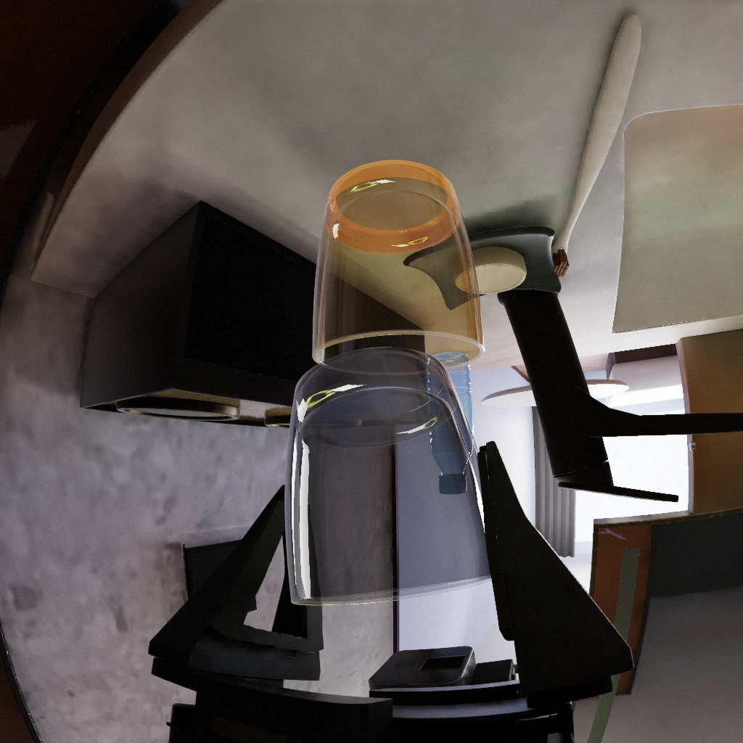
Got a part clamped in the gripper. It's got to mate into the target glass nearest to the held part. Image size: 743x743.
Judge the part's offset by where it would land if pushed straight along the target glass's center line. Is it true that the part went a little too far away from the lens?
No
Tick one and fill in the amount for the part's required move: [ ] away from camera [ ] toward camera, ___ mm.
Away from camera, 3.0 mm
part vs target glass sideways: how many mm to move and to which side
11.1 mm, right
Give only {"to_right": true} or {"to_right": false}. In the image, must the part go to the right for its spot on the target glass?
{"to_right": true}
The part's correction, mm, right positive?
11.1 mm
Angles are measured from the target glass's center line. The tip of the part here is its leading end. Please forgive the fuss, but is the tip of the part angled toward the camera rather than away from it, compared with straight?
No
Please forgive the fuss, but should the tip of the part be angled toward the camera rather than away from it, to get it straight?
Yes
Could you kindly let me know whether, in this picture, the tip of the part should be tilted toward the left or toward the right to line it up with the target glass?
The tip should be tilted toward the right.
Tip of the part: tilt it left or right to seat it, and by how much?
Right by 6°
